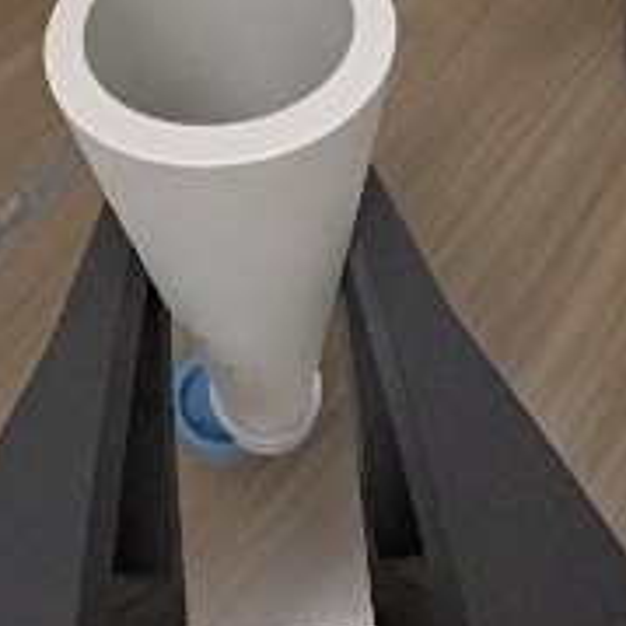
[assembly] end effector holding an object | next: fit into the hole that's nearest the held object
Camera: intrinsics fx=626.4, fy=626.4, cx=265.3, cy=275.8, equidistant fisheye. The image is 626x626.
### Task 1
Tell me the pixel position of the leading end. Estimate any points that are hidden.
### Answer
[268, 409]

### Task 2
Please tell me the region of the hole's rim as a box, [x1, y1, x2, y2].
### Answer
[178, 353, 270, 443]

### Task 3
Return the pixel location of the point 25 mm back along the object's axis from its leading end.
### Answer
[266, 397]

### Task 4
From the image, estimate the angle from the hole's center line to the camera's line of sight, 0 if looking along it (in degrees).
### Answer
15°

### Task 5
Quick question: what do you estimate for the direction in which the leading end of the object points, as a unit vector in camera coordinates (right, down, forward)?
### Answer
[0.02, 0.35, 0.94]

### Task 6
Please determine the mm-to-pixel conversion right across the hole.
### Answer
2.7

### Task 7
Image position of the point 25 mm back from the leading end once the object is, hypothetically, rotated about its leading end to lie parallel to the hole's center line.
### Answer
[260, 394]

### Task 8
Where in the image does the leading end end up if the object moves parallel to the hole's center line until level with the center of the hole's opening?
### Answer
[269, 410]

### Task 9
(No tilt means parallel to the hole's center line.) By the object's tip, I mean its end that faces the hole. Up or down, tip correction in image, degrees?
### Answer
Down 2°

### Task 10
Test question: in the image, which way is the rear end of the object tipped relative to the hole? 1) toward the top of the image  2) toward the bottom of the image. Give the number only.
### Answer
2

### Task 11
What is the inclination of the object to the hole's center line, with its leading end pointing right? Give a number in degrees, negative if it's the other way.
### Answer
-4

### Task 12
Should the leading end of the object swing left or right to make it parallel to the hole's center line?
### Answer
Right

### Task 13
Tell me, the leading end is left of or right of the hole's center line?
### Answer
Right

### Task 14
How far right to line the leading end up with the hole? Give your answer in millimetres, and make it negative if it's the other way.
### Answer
-17

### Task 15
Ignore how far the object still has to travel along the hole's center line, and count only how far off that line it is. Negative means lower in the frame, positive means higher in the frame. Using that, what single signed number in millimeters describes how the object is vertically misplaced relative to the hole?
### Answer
-5 mm

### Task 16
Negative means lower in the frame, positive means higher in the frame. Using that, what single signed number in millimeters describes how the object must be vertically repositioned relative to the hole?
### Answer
+5 mm

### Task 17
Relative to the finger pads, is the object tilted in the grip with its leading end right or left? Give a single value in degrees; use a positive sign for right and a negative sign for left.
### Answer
0
